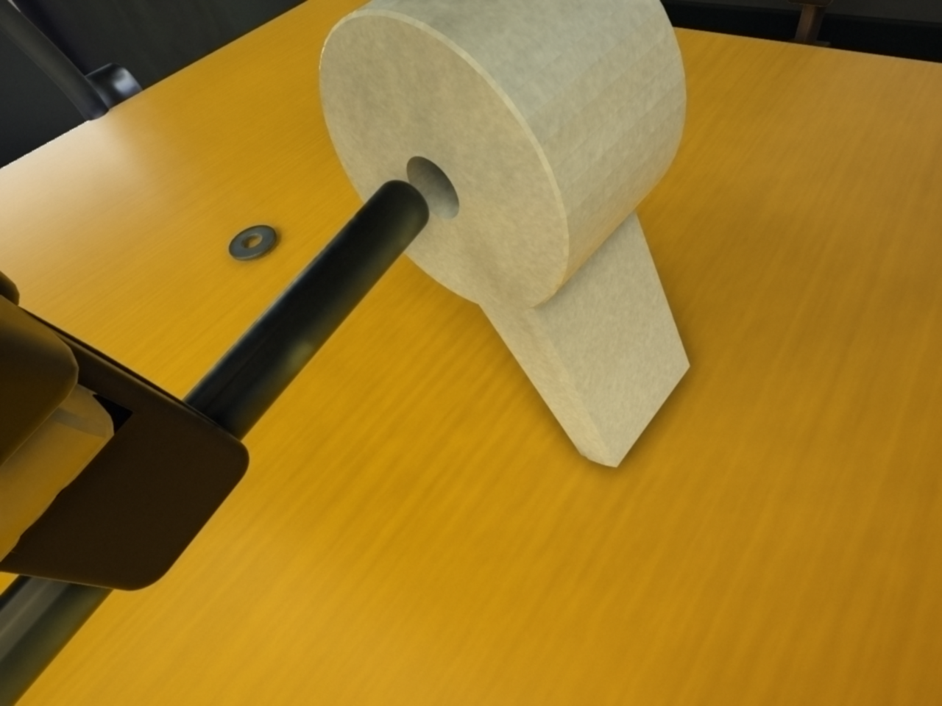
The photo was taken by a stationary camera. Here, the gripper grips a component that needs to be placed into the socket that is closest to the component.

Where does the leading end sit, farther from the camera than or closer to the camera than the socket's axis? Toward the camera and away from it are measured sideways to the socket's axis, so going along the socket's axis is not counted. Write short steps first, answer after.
Leading end at [413, 195], socket at [432, 188]
Gap along the axis ≈ 5.5 mm
Pushed straight in, it lands at [434, 178]
Its miss has a component of 7.6 px closer to the camera
Scale that way ≈ 2.86 px/mm
Offset = 7.6 / 2.86 = 2.7 mm
Answer: closer

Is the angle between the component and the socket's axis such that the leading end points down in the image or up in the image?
up

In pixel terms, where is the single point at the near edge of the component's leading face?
[423, 187]

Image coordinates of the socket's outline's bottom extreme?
[454, 217]

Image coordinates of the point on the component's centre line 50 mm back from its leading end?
[207, 426]

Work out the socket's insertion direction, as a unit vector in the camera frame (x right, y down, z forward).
[0.64, -0.67, 0.37]

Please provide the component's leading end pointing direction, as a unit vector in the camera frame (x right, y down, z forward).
[0.56, -0.76, 0.33]

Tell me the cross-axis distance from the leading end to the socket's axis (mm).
2.9 mm
